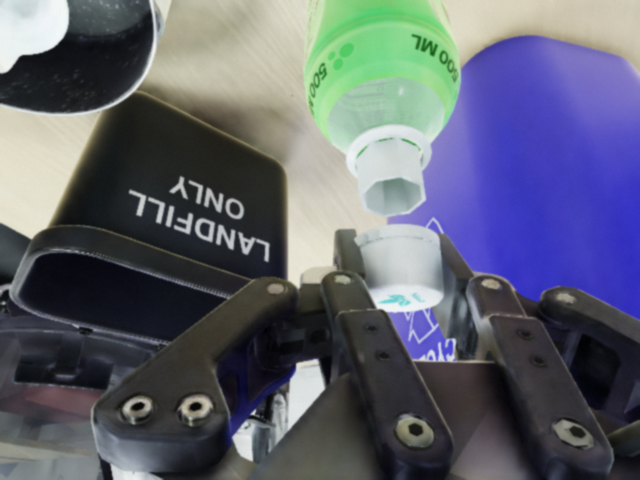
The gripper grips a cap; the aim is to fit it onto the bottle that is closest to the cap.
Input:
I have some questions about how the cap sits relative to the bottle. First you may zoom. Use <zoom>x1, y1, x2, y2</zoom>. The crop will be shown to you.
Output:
<zoom>280, 140, 490, 350</zoom>
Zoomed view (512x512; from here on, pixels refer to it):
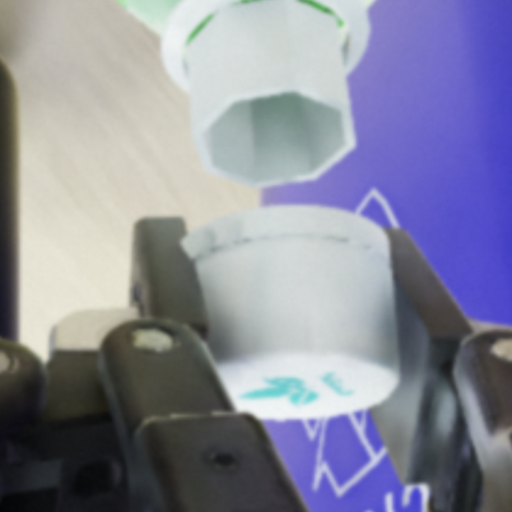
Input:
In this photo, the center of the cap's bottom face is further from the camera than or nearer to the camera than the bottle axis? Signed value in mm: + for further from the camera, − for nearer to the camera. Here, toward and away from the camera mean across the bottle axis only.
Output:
4
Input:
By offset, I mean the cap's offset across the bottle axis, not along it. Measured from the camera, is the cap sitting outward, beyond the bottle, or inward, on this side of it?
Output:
Outward
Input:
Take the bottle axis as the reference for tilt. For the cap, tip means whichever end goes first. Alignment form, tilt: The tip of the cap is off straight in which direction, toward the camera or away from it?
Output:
The tip is off straight by 8.0° toward the camera.
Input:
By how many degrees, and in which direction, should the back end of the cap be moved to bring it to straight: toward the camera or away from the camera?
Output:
8.0°, toward the camera
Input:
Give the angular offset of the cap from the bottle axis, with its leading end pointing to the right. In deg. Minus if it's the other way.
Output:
1.9
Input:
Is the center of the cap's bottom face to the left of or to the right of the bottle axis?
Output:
Left
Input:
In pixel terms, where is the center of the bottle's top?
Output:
(274, 139)
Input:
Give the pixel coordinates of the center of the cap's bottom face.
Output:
(280, 250)
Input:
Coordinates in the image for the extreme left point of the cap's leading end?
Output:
(176, 256)
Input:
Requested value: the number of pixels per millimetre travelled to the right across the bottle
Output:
6.9
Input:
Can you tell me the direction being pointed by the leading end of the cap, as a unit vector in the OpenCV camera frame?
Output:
[0.01, -0.91, 0.42]
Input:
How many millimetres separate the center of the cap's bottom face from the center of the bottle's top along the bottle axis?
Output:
16 mm
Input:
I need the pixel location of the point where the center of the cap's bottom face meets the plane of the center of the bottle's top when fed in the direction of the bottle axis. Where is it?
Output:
(271, 158)
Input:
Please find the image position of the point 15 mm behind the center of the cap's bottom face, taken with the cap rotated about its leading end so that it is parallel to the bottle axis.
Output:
(289, 344)
